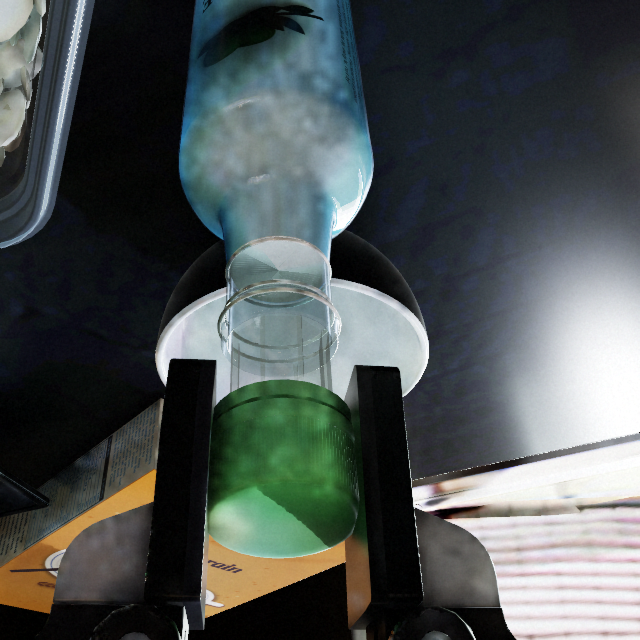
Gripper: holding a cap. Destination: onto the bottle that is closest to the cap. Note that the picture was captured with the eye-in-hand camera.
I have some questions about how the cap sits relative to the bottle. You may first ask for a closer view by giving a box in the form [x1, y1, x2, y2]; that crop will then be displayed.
[90, 230, 470, 610]
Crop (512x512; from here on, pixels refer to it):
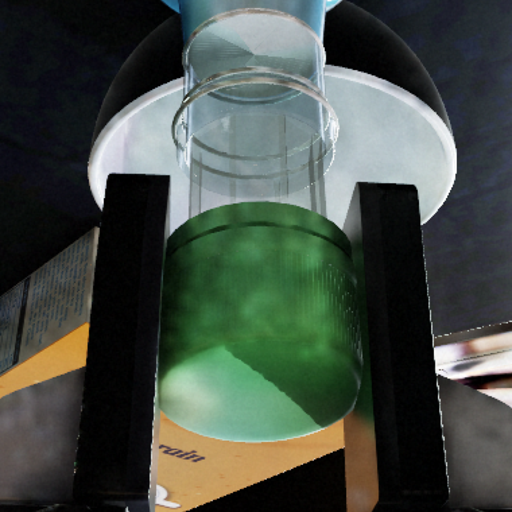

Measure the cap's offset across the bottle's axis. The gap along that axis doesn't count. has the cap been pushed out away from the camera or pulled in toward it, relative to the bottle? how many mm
pulled in toward the camera, 9.4 mm

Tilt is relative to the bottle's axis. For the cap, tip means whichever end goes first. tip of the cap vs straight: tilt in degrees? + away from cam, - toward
+8°

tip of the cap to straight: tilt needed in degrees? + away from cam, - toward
-8°

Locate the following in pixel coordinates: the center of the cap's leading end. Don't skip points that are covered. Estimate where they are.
(257, 263)

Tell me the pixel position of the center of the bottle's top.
(257, 233)

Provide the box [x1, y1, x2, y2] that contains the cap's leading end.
[159, 200, 354, 318]

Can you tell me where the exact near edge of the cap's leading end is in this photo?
(256, 199)

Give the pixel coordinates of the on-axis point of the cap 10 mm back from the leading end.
(258, 330)

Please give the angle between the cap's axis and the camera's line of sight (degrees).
53

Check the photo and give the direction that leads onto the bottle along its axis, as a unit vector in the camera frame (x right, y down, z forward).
[-0.05, -0.79, 0.61]

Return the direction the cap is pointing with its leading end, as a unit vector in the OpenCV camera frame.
[-0.05, -0.70, 0.71]

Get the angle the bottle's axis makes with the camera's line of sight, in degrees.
59

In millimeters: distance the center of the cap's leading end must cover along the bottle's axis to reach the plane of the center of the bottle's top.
9.9 mm

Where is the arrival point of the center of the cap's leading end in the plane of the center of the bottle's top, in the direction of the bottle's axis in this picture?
(256, 198)

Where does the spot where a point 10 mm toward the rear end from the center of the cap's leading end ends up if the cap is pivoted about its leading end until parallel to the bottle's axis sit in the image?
(258, 335)
